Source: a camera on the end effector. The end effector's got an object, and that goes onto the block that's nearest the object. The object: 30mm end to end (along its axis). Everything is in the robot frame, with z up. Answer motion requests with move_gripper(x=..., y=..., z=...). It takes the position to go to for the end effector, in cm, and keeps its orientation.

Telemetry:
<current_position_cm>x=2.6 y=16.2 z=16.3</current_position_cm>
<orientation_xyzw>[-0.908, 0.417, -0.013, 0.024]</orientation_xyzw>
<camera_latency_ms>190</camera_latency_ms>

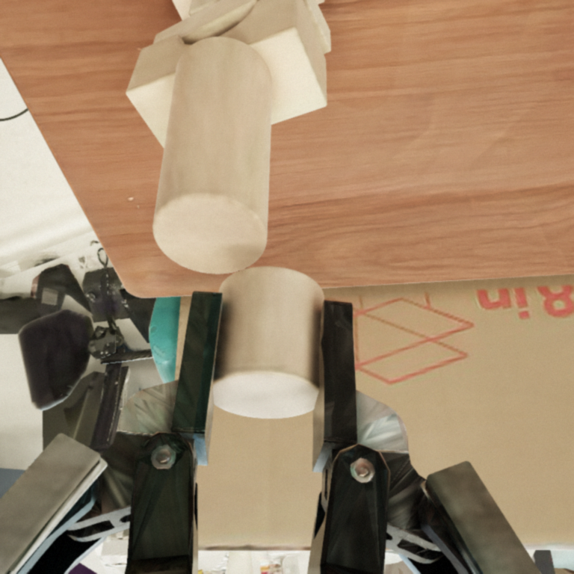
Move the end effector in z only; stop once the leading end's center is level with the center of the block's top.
move_gripper(x=2.6, y=16.2, z=15.1)
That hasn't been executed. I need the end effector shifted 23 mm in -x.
move_gripper(x=0.3, y=16.2, z=16.3)
